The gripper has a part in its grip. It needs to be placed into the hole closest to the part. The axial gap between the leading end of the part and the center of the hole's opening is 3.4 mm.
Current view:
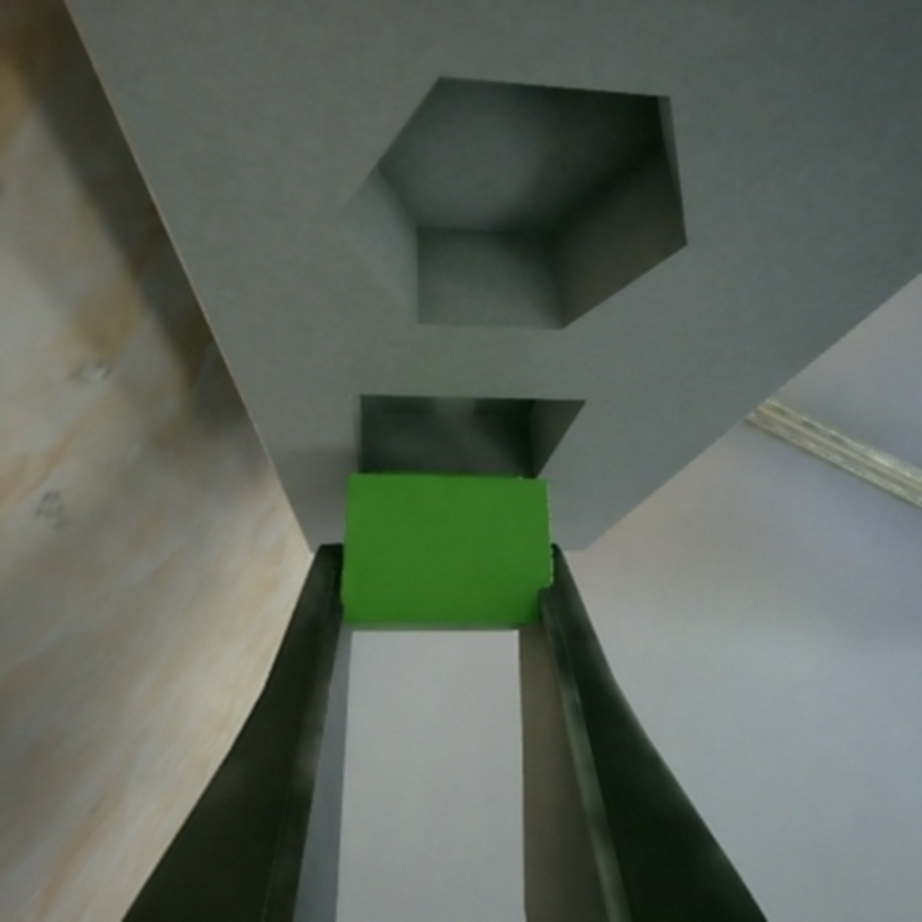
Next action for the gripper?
Tilt the part's rear end 5° toward the camera, pivoting on its leading end. Move the part 3 mm right and 13 mm toward the camera. Then guide it straight in.
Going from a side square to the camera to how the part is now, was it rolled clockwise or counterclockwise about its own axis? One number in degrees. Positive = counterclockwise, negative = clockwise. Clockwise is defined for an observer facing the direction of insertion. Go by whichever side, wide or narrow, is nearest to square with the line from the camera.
-5
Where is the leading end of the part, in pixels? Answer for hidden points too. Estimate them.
[441, 492]
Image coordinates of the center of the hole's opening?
[458, 445]
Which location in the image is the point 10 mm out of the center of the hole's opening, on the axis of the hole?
[460, 503]
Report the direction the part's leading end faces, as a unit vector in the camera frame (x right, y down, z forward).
[0.00, -0.95, 0.30]
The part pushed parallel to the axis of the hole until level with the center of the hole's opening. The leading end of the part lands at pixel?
[440, 474]
